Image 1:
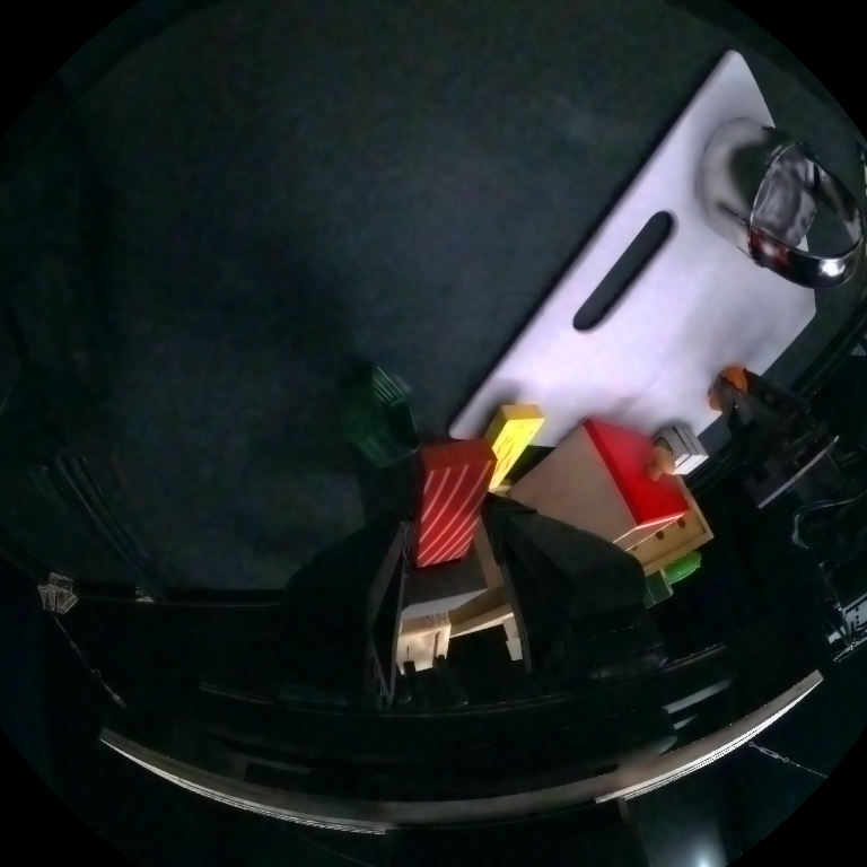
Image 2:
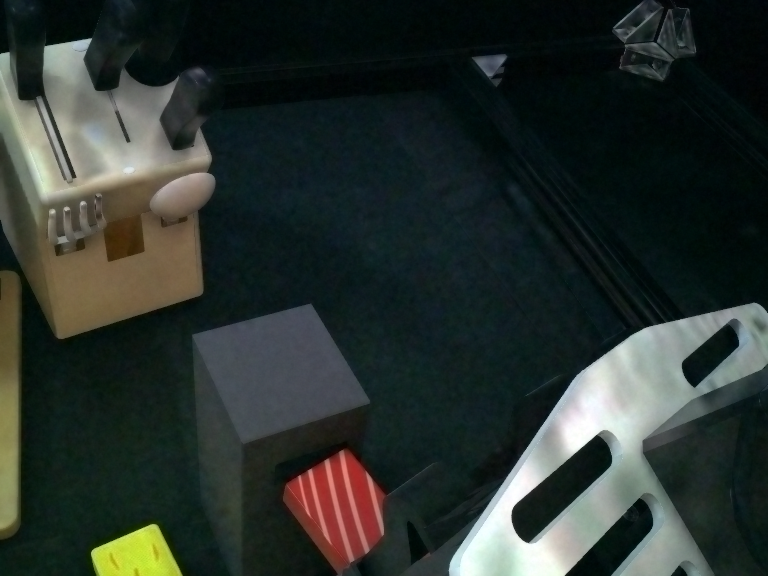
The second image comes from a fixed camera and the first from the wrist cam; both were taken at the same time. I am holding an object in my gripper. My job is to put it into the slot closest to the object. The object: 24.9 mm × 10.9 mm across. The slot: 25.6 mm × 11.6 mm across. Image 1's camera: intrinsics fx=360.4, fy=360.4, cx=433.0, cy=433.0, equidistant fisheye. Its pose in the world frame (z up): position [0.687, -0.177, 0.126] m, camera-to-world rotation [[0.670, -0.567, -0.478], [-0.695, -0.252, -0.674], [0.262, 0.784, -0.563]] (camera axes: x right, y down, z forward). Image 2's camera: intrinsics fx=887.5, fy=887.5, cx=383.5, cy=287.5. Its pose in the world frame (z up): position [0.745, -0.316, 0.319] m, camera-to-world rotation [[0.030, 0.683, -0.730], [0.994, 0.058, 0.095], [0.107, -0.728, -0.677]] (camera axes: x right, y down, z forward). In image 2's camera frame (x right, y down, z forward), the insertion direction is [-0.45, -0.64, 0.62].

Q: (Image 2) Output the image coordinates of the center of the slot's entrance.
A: (311, 463)
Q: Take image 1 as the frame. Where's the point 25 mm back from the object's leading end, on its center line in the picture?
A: (443, 528)
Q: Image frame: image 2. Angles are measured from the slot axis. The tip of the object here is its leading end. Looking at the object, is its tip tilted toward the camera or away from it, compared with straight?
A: toward
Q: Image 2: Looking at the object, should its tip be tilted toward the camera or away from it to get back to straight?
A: away
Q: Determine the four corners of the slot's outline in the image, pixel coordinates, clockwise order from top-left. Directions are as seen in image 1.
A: (408, 548), (454, 541), (461, 562), (413, 570)
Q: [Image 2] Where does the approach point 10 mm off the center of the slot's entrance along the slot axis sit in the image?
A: (323, 486)
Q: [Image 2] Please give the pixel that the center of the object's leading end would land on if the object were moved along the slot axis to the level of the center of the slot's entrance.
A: (309, 463)
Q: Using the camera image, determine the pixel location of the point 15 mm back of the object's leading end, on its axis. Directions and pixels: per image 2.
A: (341, 507)
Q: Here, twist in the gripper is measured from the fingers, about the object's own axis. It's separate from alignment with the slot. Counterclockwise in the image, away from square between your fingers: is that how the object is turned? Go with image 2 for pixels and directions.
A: Yes
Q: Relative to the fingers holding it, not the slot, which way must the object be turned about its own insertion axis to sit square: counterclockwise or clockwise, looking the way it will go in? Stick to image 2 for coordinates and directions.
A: Clockwise
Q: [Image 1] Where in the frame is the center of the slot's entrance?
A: (435, 555)
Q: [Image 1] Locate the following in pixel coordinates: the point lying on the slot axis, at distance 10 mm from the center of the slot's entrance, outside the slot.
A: (441, 548)
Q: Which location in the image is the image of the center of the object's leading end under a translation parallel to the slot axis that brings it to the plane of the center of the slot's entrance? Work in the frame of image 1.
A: (436, 555)
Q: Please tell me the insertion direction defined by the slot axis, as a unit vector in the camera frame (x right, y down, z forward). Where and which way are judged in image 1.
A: [-0.31, 0.62, 0.72]
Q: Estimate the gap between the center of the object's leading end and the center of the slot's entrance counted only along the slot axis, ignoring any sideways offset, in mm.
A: 4
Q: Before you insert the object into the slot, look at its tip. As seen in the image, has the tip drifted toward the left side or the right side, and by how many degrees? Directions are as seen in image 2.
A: The left side, 10 degrees
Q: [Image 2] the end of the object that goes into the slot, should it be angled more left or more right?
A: right
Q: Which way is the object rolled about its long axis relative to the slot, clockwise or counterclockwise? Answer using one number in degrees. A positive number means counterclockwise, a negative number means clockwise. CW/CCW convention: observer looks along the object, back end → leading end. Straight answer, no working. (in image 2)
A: 0
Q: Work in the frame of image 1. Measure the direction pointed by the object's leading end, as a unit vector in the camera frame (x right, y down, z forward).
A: [-0.07, 0.69, 0.72]
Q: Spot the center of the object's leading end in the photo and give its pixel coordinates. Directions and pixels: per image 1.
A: (438, 552)
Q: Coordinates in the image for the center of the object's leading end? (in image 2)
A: (314, 472)
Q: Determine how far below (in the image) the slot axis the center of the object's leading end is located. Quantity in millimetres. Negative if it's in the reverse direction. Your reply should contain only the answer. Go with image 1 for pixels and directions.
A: 0
